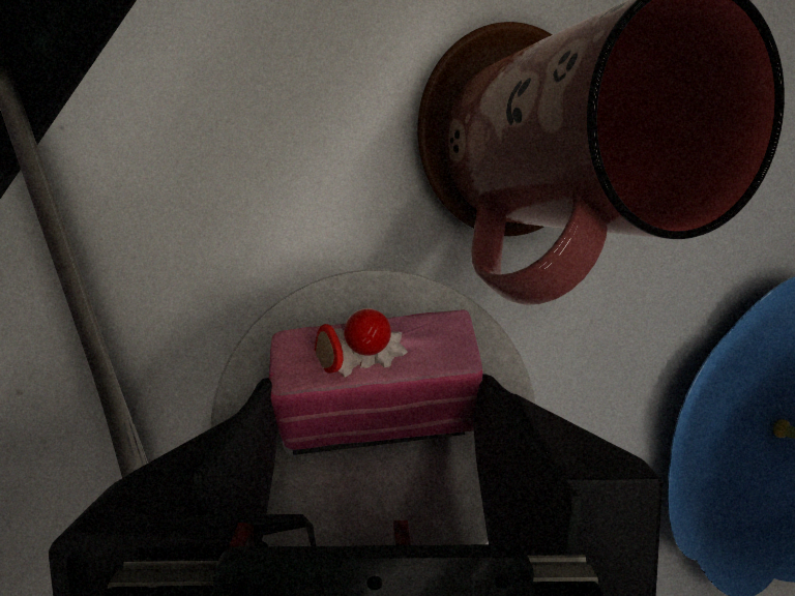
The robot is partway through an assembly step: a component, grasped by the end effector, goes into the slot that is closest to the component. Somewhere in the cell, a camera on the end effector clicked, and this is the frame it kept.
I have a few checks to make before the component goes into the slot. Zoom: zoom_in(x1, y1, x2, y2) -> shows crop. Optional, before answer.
zoom_in(180, 230, 510, 560)
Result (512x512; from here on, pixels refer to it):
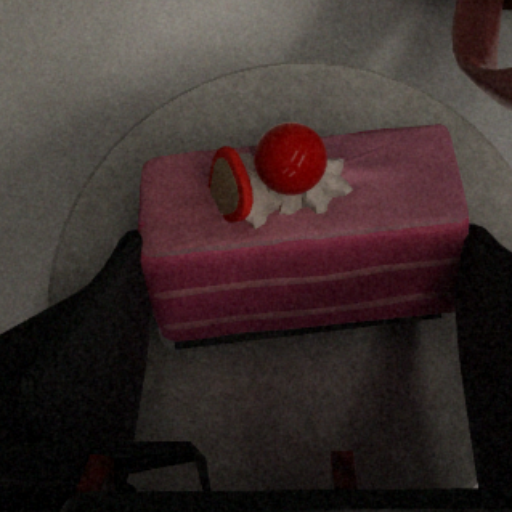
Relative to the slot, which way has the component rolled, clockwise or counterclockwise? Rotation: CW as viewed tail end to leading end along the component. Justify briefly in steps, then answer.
Across its leading end, its midline runs from [160, 292] to [449, 256]
Matched to the slot, that would run from [160, 297] to [448, 252]
So it's rolled about 2° clockwise
Answer: Clockwise
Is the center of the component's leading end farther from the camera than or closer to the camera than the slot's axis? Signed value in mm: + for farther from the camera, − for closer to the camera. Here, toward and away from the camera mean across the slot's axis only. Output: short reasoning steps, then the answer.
Leading end at [306, 274], slot at [302, 271]
Gap along the axis ≈ 4.1 mm
Pushed straight in, it lands at [306, 279]
Its miss has a component of 9.2 px closer to the camera
Scale that way ≈ 4.09 px/mm
Offset = 9.2 / 4.09 = 2.2 mm
Answer: -2.2
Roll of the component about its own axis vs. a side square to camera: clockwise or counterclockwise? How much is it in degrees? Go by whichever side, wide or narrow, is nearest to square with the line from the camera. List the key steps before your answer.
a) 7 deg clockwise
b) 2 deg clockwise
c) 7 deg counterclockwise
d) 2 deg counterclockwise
Across its leading end, its midline runs from [160, 292] to [449, 256]
Square to the camera, that would run from [160, 297] to [448, 251]
So it's rolled about 2° clockwise
Answer: b
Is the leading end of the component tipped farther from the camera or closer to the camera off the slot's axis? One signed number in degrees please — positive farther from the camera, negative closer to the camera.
-11
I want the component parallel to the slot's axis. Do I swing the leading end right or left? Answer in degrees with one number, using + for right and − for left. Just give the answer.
-2
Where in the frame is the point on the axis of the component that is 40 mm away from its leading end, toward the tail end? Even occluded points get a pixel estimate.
[291, 171]
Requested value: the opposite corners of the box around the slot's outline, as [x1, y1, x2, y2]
[151, 193, 461, 360]
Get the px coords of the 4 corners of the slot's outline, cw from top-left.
[151, 232], [433, 193], [461, 314], [157, 360]
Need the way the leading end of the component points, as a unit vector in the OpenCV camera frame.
[0.04, 0.65, 0.76]
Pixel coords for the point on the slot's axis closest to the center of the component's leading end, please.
[301, 265]
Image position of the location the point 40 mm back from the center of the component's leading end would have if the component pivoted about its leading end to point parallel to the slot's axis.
[302, 206]
